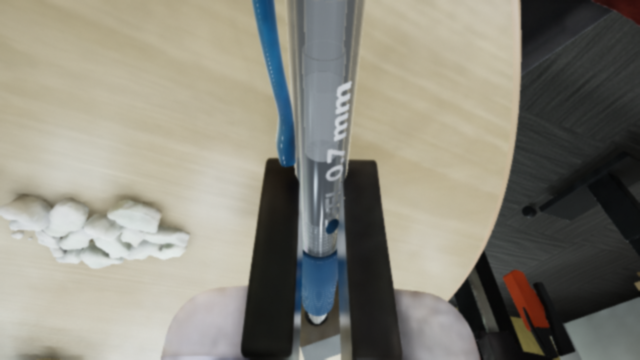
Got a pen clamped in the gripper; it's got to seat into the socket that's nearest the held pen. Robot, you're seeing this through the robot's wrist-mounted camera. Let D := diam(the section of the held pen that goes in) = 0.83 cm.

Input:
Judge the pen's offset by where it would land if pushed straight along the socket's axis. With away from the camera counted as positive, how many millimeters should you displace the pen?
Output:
3.2 mm
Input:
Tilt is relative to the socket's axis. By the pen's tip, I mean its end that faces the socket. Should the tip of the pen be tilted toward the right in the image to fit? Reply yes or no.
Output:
yes
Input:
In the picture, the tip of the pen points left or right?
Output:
left
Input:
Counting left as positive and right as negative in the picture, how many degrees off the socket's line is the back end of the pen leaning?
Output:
-3°
